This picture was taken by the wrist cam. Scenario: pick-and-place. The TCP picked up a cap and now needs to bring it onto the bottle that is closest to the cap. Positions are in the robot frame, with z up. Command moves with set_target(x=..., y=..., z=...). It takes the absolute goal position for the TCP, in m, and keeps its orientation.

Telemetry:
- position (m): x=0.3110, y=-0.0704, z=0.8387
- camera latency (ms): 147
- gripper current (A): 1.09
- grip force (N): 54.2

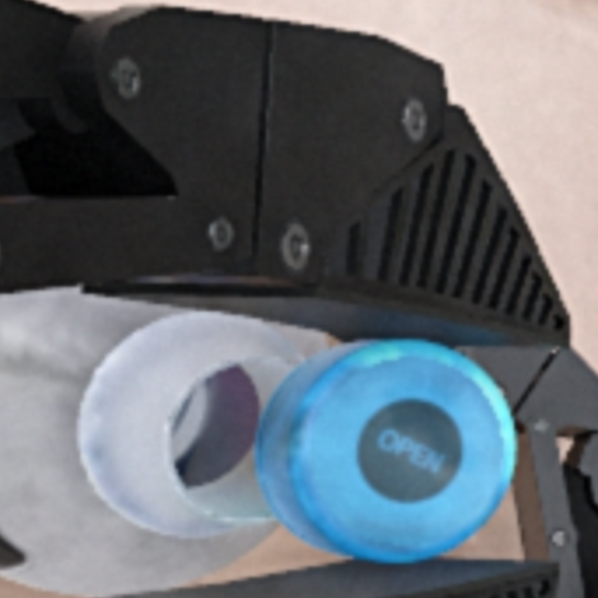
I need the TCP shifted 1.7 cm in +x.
set_target(x=0.3280, y=-0.0704, z=0.8387)

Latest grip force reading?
54.2 N
